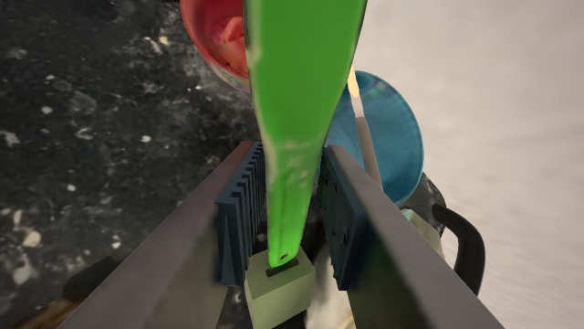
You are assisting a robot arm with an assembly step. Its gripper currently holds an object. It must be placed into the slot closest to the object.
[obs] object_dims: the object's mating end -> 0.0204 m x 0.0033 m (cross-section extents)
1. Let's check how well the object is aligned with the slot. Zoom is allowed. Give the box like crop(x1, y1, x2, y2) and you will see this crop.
crop(190, 130, 360, 300)
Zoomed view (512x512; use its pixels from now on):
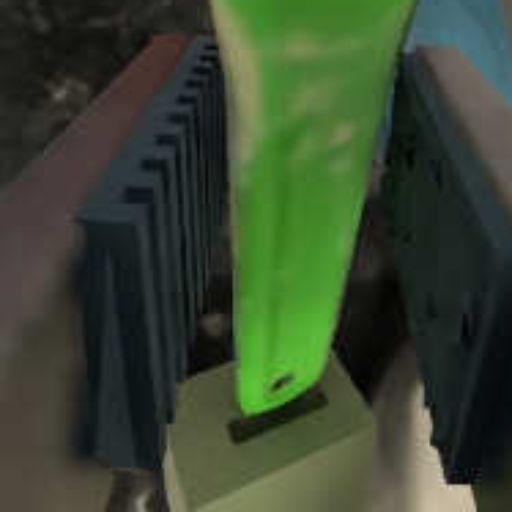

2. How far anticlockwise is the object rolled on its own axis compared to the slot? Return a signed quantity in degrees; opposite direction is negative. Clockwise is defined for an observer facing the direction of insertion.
2

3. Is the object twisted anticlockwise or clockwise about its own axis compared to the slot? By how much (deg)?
2° anticlockwise
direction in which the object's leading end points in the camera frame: [-0.08, 0.76, 0.64]
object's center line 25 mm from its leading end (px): (287, 341)

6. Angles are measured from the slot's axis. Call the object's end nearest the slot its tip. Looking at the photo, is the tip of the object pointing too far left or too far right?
It's pointing too far left.

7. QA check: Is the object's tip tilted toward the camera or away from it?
The tip is tilted 14° away from the camera.
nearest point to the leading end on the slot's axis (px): (279, 405)
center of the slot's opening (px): (278, 413)
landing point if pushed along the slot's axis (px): (280, 405)

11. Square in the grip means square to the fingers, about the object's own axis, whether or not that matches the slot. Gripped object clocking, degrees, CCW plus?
+29°
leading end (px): (281, 396)

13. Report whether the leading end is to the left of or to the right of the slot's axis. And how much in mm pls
0.4 mm right
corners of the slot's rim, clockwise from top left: (225, 423), (319, 384), (330, 404), (233, 446)
